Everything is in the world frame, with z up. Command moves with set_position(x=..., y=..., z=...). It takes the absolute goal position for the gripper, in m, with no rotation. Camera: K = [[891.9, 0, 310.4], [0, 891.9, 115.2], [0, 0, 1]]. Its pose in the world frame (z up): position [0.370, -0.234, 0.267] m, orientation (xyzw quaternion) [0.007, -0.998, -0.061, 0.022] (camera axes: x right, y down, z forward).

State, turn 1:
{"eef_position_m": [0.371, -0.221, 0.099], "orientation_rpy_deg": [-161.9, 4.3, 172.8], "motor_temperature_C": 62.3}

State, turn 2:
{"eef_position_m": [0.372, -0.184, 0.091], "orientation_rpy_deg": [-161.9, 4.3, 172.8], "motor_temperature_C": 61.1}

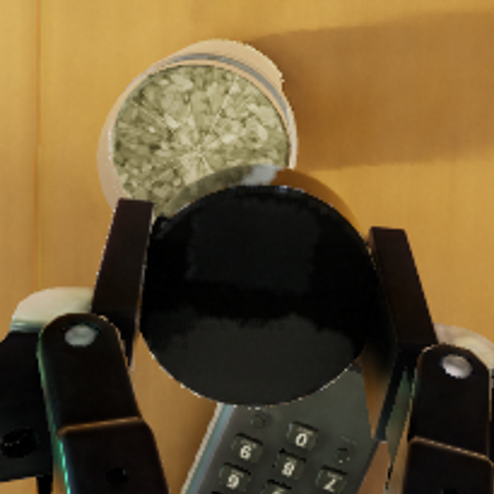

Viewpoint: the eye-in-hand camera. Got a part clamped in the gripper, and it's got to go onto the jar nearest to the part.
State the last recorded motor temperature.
61.1 C

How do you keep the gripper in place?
set_position(x=0.372, y=-0.184, z=0.091)

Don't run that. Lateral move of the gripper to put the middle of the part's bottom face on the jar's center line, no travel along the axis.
set_position(x=0.385, y=-0.205, z=0.091)
